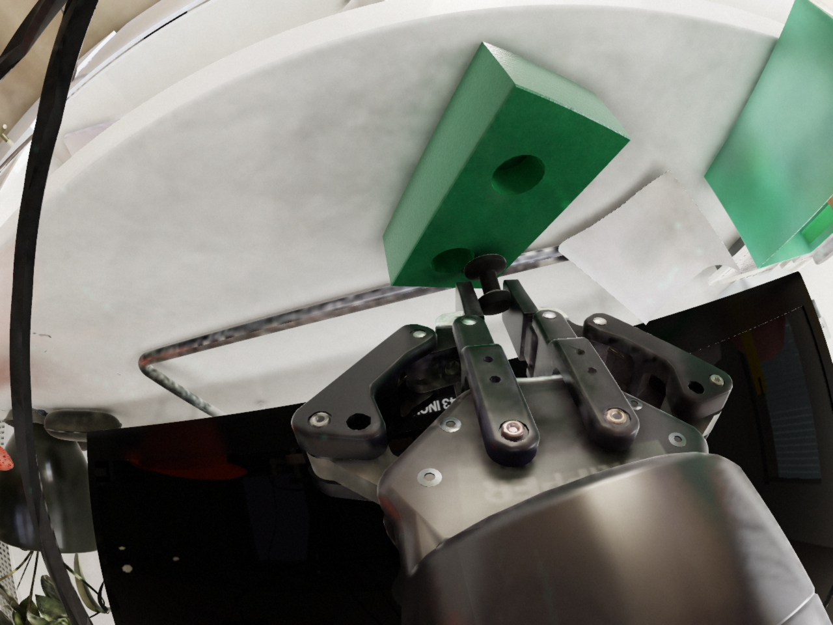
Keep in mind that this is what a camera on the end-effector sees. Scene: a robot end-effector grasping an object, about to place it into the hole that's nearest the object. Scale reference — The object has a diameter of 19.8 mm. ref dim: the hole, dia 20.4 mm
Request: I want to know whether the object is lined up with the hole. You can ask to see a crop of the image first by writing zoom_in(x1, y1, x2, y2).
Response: zoom_in(380, 170, 570, 360)
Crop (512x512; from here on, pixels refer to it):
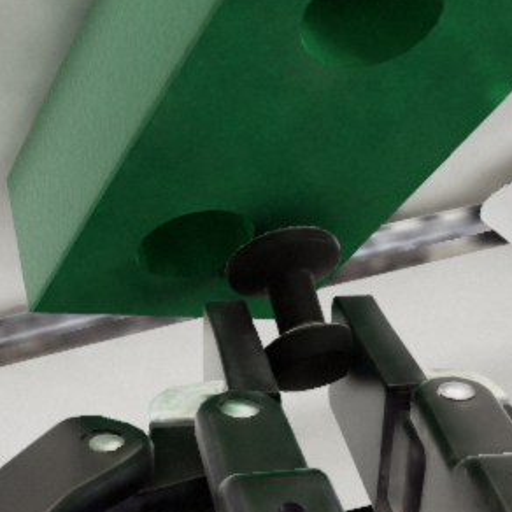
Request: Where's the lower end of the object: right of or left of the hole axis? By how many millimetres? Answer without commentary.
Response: right, 13.4 mm
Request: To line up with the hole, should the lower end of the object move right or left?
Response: left
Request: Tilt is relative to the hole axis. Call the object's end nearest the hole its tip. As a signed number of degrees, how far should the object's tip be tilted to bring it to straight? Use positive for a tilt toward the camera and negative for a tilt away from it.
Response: -2°
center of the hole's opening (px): x=195, y=245
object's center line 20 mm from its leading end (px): x=311, y=362
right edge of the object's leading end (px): x=337, y=239
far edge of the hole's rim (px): x=206, y=273
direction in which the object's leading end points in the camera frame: [-0.18, -0.91, 0.37]
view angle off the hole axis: 59°
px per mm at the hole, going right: 5.9
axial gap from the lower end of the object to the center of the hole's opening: 4.9 mm
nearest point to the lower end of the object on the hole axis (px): x=202, y=269
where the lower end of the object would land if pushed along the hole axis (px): x=273, y=231
